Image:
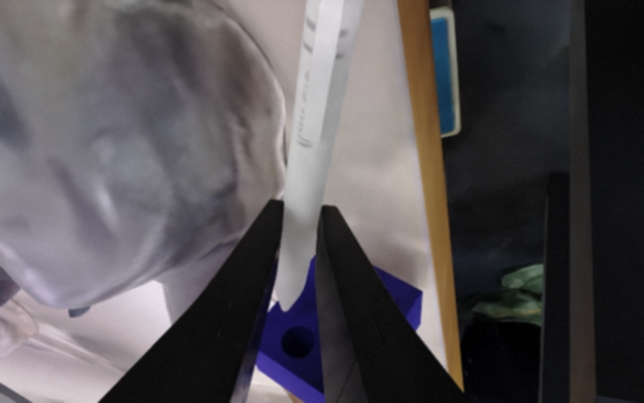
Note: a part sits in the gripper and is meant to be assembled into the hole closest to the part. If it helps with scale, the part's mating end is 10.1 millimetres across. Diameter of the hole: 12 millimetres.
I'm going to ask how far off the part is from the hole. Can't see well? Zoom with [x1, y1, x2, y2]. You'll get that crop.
[190, 230, 350, 390]
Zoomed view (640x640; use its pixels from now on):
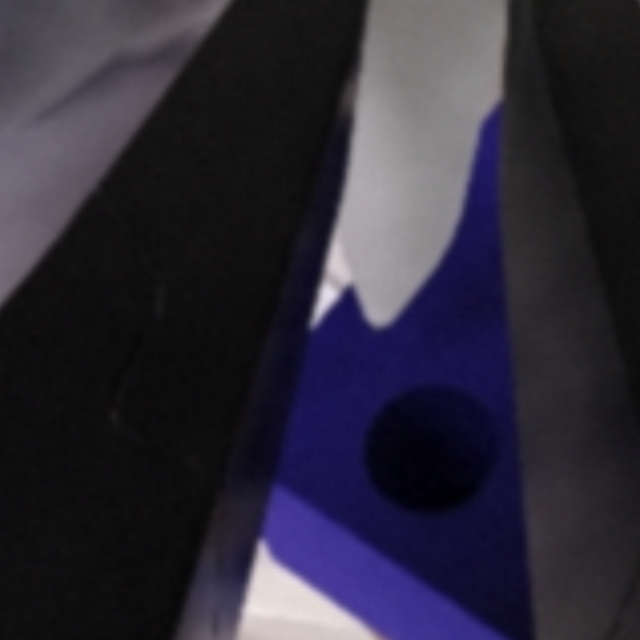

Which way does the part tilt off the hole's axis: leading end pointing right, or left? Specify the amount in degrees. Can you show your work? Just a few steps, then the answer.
Leading end at (377, 328)
30 mm back along its center line: (406, 150)
If it were straight, that would be at (315, 141)
The difference has a component of 83.9 px right
At about 13.03 px/mm, that's 83.9 / 13.03 = 6.4 mm
Its back end leans asin(6.4 / 30) = 12° that way, so its leading end points left
Answer: left, 12 deg

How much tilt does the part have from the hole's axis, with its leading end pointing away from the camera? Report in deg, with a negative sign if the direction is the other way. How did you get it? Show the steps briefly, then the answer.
Leading end at (377, 328)
30 mm back along its center line: (406, 150)
If it were straight, that would be at (315, 141)
The difference has a component of 31.5 px toward the camera
At about 10.7 px/mm, that's 31.5 / 10.7 = 2.9 mm
Its back end leans asin(2.9 / 30) = 6° that way, so its leading end points away from the camera
Answer: 6

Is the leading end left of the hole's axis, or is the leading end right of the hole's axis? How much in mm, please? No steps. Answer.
left, 1.2 mm

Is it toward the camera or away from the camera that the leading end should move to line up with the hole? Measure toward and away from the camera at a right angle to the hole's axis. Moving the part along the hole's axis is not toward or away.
toward

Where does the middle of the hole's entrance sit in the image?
(431, 447)

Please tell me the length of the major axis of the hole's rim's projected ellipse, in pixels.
137 px

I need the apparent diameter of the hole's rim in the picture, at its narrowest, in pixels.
123 px

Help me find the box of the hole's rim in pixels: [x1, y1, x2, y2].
[364, 385, 498, 511]

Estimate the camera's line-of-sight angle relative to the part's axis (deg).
27 deg

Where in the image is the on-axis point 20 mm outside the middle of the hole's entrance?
(396, 339)

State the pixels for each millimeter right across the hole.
11.4

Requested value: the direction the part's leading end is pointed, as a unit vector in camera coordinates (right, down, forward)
[-0.13, 0.62, 0.78]

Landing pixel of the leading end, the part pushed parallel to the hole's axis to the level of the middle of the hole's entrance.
(392, 372)
